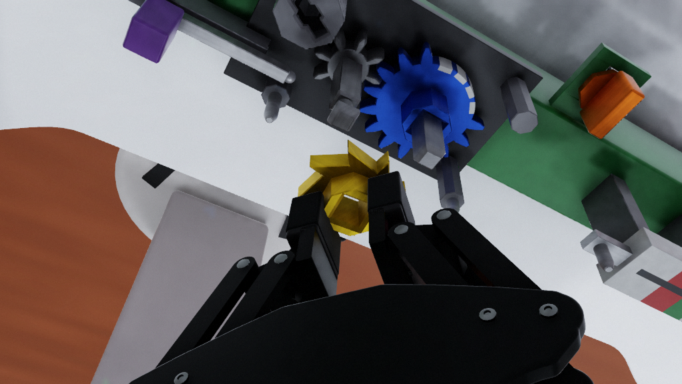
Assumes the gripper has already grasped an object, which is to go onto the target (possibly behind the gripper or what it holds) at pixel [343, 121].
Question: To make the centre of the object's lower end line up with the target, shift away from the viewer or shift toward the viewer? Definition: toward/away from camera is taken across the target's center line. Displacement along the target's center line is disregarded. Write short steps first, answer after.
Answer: Leading end at (351, 183), target at (343, 121)
Gap along the axis ≈ 19.3 mm
Pushed straight on, it lands at (353, 146)
Its miss has a component of 23.9 px away from the viewer
Scale that way ≈ 2.62 px/mm
Offset = 23.9 / 2.62 = 9.1 mm
Answer: Toward
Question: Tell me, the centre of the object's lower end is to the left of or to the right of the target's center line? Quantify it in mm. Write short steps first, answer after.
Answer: Leading end at (351, 183), target at (343, 121)
Gap along the axis ≈ 19.3 mm
Pushed straight on, it lands at (353, 146)
Its miss has a component of 12.4 px to the right
Scale that way ≈ 3.14 px/mm
Offset = 12.4 / 3.14 = 3.9 mm
Answer: Right, 3.9 mm
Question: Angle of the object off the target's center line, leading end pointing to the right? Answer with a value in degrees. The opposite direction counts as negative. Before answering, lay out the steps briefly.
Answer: Leading end at (351, 183)
10 mm back along its center line: (351, 204)
If it were straight, that would be at (349, 205)
The difference has a component of 1.8 px to the right
At about 3.51 px/mm, that's 1.8 / 3.51 = 0.5 mm
Its rear end leans asin(0.5 / 10) = 3° that way, so its leading end points to the left
Answer: -3
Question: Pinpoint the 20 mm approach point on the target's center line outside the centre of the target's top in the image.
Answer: (339, 159)
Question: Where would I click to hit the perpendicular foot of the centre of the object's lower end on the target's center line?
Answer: (339, 158)
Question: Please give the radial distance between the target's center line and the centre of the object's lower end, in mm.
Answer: 9.9 mm
